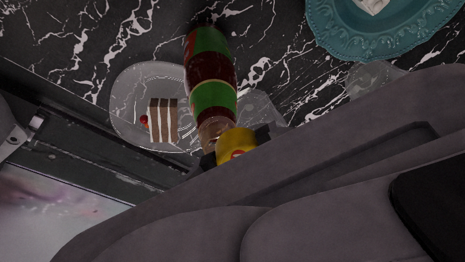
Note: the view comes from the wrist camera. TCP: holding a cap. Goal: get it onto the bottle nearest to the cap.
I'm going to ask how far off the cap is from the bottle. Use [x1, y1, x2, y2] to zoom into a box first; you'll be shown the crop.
[170, 50, 290, 170]
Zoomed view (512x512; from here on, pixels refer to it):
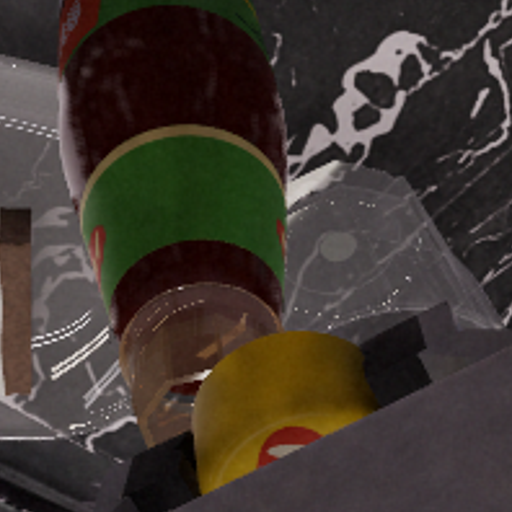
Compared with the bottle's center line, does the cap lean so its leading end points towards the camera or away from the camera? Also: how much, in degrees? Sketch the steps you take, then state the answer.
If it were straight, the cap would be seen about 44° from end-on
It's seen about 40° from end-on
Its rear end leans 44 - 40 = 4° towards the camera, so its leading end points away from the camera
Answer: Away, 4°
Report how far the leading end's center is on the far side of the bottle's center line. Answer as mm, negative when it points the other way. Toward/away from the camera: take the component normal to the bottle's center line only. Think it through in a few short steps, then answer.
Leading end at (291, 411), bottle at (213, 423)
Gap along the axis ≈ 10.9 mm
Pushed straight on, it lands at (281, 365)
Its miss has a component of 45.4 px towards the camera
Scale that way ≈ 4.41 px/mm
Offset = 45.4 / 4.41 = 10.3 mm
Answer: -10.3
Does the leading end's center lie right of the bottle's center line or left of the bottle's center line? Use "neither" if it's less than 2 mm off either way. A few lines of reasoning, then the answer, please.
Leading end at (291, 411), bottle at (213, 423)
Gap along the axis ≈ 10.9 mm
Pushed straight on, it lands at (281, 365)
Its miss has a component of 77.6 px right
Scale that way ≈ 6.03 px/mm
Offset = 77.6 / 6.03 = 12.9 mm
Answer: Right
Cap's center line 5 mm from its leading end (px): (295, 431)
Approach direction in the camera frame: [-0.13, -0.64, 0.76]
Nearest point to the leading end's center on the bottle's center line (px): (219, 470)
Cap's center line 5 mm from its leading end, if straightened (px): (296, 433)
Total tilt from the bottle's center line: 5°
